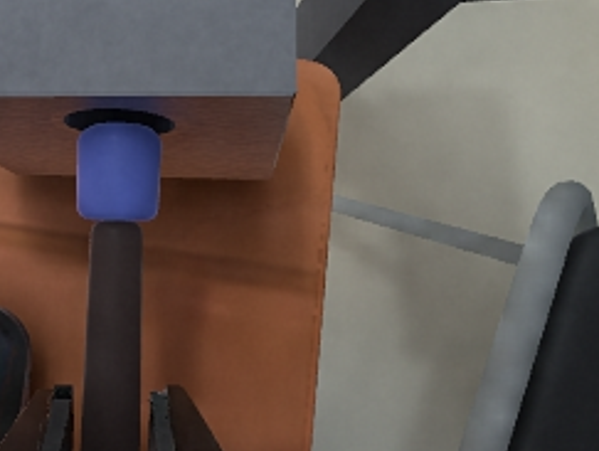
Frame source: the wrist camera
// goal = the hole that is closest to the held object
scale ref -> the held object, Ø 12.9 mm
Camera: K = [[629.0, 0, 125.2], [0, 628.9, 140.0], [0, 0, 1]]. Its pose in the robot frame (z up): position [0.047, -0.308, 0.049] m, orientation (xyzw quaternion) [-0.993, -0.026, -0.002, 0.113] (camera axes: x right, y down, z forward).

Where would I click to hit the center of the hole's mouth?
(119, 124)
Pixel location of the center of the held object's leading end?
(120, 126)
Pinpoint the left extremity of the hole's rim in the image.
(62, 120)
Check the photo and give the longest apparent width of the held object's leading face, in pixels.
80 px
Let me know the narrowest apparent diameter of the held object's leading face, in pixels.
13 px
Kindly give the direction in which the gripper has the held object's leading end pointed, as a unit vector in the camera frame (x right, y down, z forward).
[0.03, -0.99, 0.15]
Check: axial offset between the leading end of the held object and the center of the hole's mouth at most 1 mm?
Yes
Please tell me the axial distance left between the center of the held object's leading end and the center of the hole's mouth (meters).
0.000 m
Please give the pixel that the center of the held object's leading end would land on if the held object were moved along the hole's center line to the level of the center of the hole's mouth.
(120, 124)
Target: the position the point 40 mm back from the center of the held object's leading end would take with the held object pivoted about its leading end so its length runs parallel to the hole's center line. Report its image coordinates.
(105, 399)
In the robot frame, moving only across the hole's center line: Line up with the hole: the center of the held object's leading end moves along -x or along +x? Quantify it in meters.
0.000 m
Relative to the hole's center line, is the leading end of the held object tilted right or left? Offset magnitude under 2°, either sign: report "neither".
neither
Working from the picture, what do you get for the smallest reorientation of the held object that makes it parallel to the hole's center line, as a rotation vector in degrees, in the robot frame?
[-5, 0, -1]
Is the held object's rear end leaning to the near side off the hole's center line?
No
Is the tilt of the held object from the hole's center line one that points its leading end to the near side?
Yes
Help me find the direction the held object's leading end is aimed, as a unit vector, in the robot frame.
[-0.02, 1.00, 0.08]
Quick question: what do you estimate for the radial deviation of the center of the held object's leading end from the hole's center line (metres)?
0.000 m
